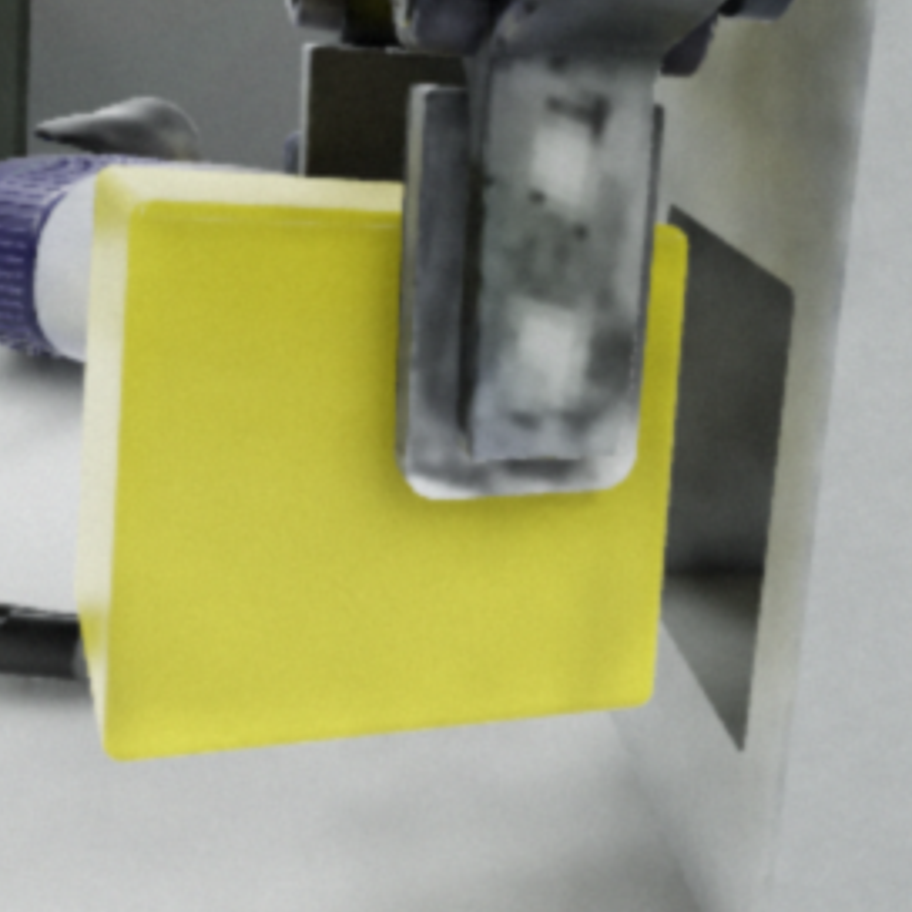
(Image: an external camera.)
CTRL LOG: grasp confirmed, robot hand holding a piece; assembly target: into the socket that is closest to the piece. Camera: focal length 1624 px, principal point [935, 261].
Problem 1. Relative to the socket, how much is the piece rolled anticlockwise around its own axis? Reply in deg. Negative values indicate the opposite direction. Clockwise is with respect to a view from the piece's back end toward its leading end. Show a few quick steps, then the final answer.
Across its leading end, its midline runs from [579, 634] to [610, 208]
Matched to the socket, that would run from [572, 626] to [618, 211]
So it's rolled about 6° anticlockwise
So: 6

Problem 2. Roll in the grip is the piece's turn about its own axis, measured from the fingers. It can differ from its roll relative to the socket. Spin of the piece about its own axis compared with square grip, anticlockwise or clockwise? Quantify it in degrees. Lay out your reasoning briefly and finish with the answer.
Across its leading end, its midline runs from [579, 634] to [610, 208]
Square in the fingers, that would run from [575, 630] to [614, 209]
So it's rolled about 3° anticlockwise
So: Anticlockwise, 3 degrees

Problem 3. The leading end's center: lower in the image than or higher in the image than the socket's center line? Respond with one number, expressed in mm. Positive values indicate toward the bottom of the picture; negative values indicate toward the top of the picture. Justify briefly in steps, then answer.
Leading end at [594, 423], socket at [702, 452]
Gap along the axis ≈ 12.9 mm
Pushed straight in, it lands at [705, 423]
Its miss has a component of 28.8 px toward the top of the picture
Scale that way ≈ 8.67 px/mm
Offset = 28.8 / 8.67 = 3.3 mm
So: -3.3

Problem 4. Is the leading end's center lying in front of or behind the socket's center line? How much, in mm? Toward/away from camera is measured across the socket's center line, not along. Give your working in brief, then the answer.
Leading end at [594, 423], socket at [702, 452]
Gap along the axis ≈ 12.9 mm
Pushed straight in, it lands at [705, 423]
Its miss has a component of 2.8 px toward the viewer
Scale that way ≈ 2.44 px/mm
Offset = 2.8 / 2.44 = 1.1 mm
So: In front, 1.1 mm

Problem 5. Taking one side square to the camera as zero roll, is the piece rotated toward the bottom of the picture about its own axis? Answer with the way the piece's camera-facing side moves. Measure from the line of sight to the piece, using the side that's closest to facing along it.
Yes

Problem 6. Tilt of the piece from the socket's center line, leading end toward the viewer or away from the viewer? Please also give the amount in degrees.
Away, 7 degrees
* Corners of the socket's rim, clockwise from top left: [669, 201], [795, 290], [743, 759], [632, 573]
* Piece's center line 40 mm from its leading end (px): [208, 428]
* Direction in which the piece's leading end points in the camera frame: [0.86, 0.04, 0.51]
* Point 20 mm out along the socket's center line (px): [528, 453]
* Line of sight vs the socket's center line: 74 degrees
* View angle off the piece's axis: 71 degrees
